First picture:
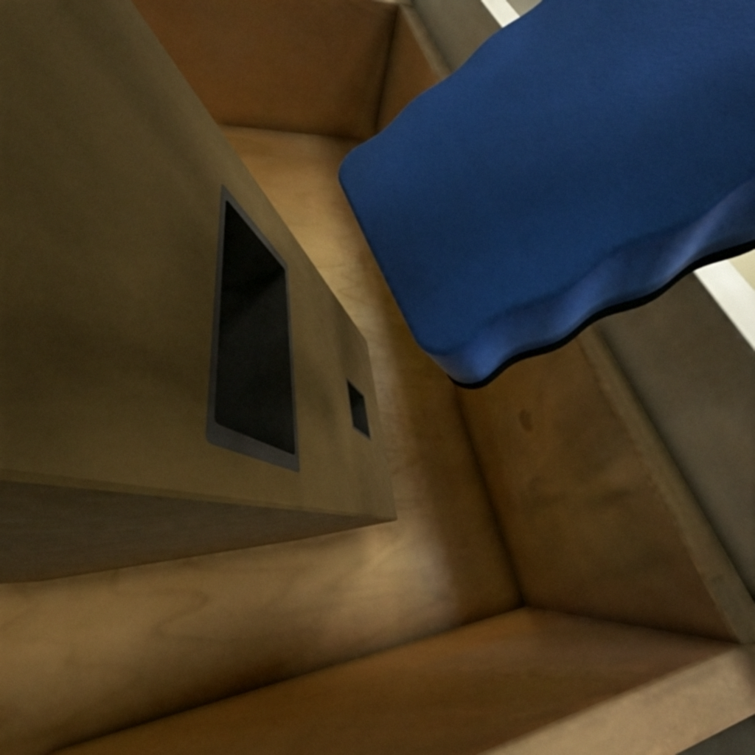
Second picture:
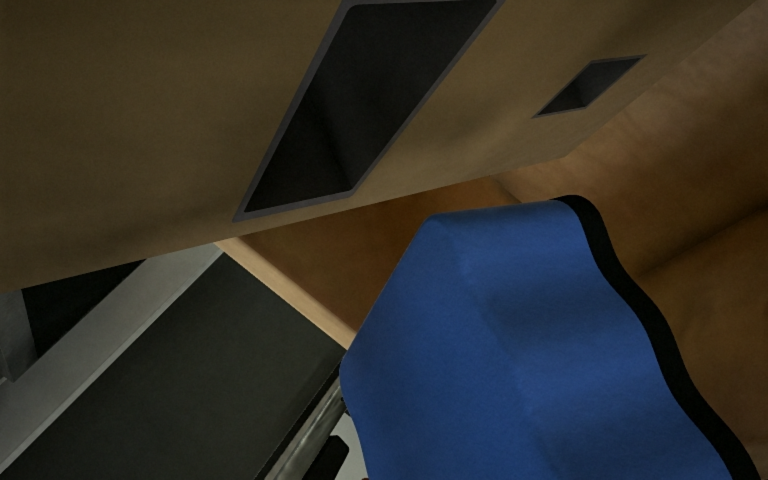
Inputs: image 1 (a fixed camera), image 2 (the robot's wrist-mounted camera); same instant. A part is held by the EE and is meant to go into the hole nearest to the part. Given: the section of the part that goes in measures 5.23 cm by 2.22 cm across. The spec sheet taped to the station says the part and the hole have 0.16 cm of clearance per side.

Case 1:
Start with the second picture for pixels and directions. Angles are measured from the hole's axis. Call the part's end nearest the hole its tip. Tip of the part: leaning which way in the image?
Right
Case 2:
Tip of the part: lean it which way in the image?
Left
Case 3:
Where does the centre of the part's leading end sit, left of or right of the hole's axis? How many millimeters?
right, 0.4 mm
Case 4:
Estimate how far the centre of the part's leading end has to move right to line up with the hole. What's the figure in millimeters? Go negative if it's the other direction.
-0.4
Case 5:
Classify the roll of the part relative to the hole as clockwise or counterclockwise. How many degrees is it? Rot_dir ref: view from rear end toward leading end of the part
counterclockwise, 4 deg
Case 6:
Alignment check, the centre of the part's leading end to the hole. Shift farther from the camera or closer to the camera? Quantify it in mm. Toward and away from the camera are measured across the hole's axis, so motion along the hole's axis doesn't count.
closer, 0.4 mm
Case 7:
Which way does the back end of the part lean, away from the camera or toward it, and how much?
Toward the camera, 14 degrees.
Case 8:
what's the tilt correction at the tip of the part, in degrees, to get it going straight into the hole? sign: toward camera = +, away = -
+14°
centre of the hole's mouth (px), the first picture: (260, 324)
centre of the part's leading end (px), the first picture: (392, 280)
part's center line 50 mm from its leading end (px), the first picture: (644, 114)
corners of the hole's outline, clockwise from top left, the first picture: (226, 197), (285, 269), (295, 455), (213, 424)
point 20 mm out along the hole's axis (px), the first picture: (341, 295)
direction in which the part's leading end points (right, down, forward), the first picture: [-0.83, 0.47, 0.29]
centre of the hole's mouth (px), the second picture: (351, 122)
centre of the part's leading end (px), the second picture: (435, 287)
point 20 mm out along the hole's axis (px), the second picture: (402, 225)
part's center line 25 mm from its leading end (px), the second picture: (502, 443)
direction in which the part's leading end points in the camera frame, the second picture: [-0.33, -0.82, 0.47]
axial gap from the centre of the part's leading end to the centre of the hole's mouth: 31.3 mm
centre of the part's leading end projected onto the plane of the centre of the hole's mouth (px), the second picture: (354, 122)
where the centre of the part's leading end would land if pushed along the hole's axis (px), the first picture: (261, 326)
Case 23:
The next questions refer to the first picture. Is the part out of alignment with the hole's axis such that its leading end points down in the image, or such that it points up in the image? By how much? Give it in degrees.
down, 14 deg
